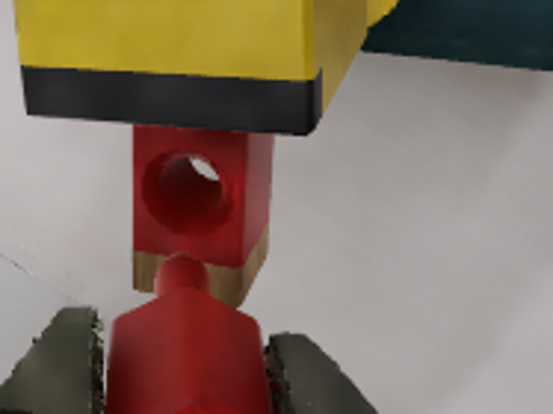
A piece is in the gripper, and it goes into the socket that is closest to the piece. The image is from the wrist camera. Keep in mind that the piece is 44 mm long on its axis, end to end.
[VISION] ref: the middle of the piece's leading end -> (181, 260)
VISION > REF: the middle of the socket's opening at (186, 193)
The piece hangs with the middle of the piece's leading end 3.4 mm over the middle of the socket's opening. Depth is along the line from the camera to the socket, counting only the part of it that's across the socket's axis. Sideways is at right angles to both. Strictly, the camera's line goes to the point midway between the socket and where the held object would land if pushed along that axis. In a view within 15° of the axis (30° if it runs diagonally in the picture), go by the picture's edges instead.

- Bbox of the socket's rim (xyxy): [145, 153, 228, 232]
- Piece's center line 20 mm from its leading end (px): (184, 343)
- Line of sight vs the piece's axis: 29°
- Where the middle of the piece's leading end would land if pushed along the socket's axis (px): (189, 248)

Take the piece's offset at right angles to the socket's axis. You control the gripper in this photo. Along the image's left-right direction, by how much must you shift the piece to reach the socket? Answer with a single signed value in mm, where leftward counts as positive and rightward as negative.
+4.6 mm

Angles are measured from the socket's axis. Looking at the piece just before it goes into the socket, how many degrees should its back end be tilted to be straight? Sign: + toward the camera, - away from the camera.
-11°

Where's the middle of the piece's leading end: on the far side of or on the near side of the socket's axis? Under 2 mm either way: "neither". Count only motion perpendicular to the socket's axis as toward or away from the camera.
Far side

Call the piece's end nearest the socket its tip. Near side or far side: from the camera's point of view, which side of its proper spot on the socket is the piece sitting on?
Far side

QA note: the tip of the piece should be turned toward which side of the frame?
Right

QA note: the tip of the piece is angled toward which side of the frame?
Left
